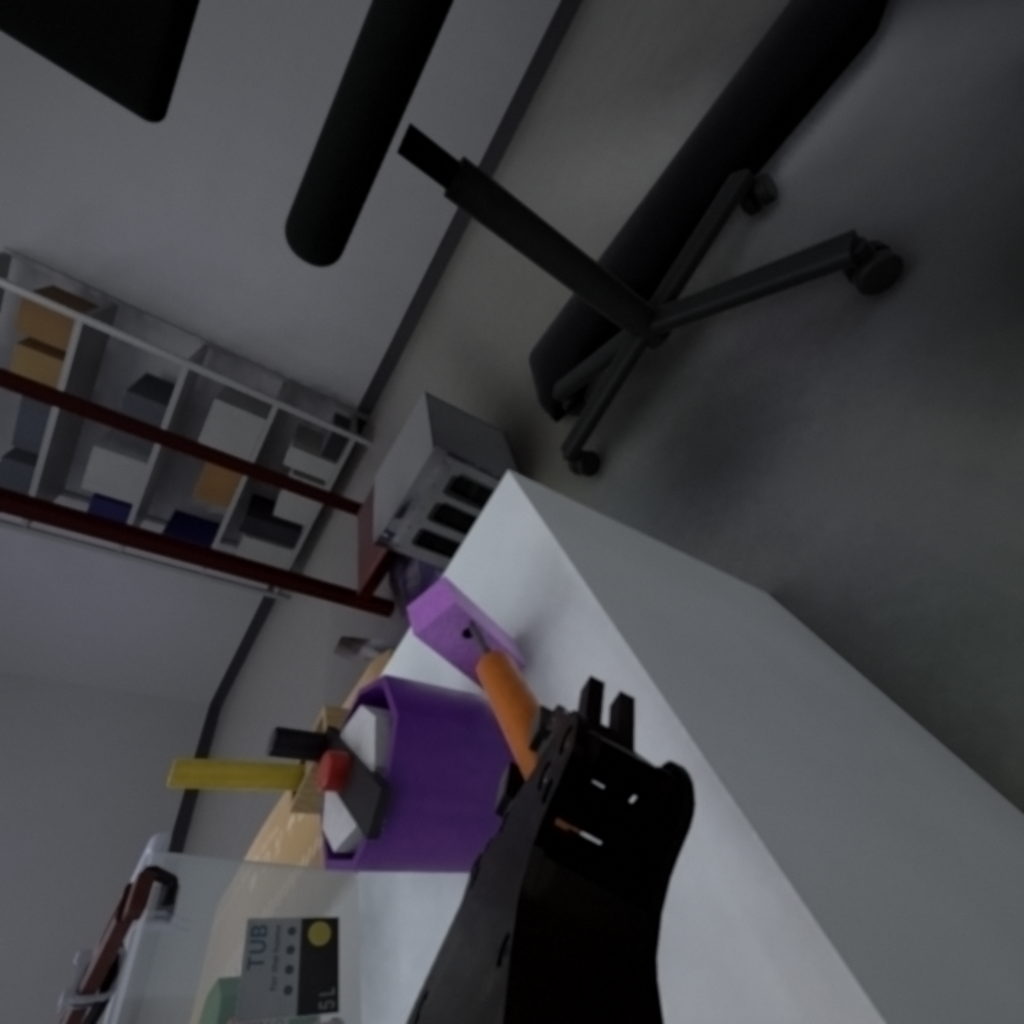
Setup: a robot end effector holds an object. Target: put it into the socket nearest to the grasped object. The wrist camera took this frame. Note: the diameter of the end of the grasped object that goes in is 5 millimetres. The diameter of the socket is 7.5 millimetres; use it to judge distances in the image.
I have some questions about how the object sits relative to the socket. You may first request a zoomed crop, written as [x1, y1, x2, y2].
[440, 580, 540, 680]
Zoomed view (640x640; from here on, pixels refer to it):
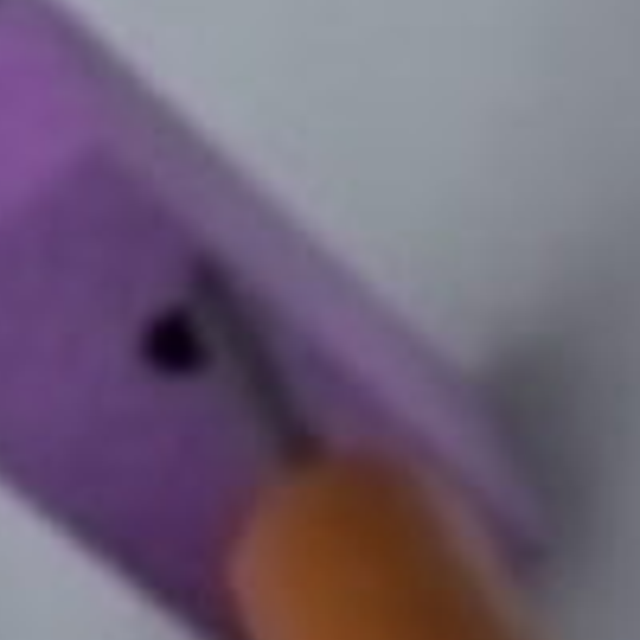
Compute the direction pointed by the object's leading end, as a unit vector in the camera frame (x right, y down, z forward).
[-0.31, -0.23, 0.92]
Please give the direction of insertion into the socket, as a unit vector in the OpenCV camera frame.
[-0.31, -0.42, 0.85]
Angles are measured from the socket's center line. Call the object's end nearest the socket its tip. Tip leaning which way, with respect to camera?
Away from the camera.
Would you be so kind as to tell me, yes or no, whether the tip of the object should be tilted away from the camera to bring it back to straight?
No
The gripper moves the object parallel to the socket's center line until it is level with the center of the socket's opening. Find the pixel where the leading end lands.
(193, 258)
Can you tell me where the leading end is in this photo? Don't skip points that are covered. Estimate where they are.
(198, 269)
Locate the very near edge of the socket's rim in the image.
(172, 307)
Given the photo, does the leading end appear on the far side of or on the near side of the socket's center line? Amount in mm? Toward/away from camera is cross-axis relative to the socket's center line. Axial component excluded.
7.8 mm to the near side
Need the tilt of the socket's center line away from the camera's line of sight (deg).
41.0
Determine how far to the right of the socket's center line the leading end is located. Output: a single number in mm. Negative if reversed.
3.1
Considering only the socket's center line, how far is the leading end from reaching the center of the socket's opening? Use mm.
1.6 mm
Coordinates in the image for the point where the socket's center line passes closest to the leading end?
(189, 351)
